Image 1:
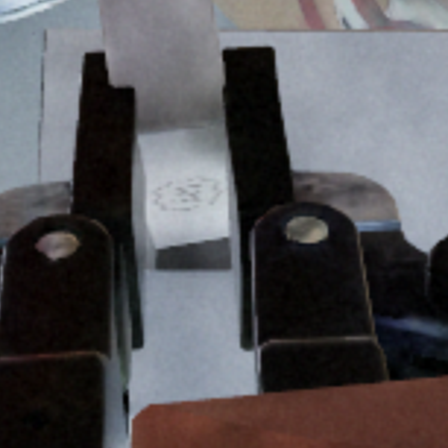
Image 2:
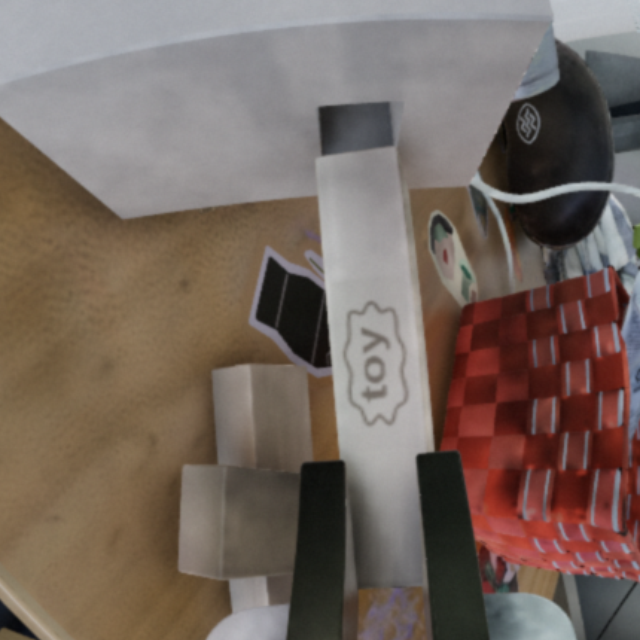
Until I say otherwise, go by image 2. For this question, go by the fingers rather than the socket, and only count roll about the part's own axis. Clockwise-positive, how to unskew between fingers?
+6°
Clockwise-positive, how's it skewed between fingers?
-6°
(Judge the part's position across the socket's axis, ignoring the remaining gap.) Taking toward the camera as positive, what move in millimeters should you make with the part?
3 mm
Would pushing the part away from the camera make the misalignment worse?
Yes
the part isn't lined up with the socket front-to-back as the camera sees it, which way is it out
back, away from the camera
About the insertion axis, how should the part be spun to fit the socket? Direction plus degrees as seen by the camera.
CW 10°
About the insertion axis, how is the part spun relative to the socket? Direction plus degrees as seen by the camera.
CCW 10°
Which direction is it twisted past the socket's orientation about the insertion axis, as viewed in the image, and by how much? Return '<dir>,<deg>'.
counterclockwise,10
